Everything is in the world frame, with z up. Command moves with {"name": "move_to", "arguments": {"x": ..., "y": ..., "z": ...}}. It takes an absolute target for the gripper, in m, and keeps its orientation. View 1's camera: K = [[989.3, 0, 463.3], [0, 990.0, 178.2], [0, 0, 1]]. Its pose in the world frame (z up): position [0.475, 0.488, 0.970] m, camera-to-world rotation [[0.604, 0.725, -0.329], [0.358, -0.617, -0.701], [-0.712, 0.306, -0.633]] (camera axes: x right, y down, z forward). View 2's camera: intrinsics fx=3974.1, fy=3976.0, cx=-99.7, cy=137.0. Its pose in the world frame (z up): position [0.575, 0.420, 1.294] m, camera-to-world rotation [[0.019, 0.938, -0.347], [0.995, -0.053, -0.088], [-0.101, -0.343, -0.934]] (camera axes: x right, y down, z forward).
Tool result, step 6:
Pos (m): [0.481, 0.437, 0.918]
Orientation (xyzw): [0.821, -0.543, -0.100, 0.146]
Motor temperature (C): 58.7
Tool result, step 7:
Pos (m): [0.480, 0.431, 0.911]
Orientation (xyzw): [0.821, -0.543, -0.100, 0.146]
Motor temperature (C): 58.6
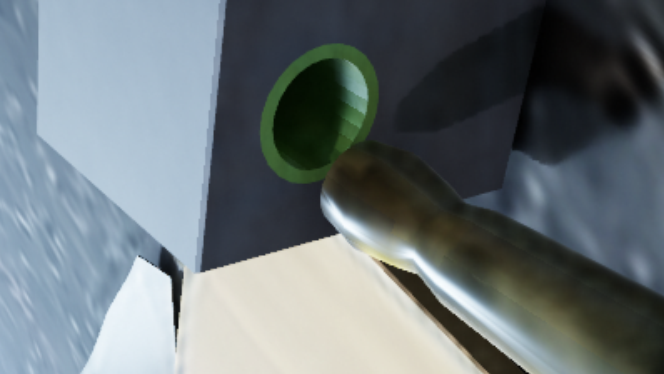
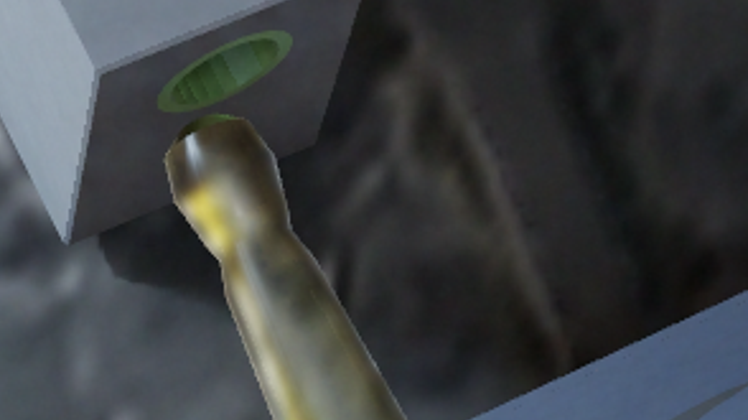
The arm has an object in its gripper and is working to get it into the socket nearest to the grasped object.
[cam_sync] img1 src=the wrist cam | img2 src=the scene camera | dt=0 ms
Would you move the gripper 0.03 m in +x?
{"name": "move_to", "arguments": {"x": 0.510, "y": 0.431, "z": 0.911}}
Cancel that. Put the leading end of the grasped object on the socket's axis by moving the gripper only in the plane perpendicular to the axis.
{"name": "move_to", "arguments": {"x": 0.478, "y": 0.435, "z": 0.911}}
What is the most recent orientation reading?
[0.821, -0.543, -0.100, 0.146]
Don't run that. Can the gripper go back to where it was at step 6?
{"name": "move_to", "arguments": {"x": 0.481, "y": 0.437, "z": 0.918}}
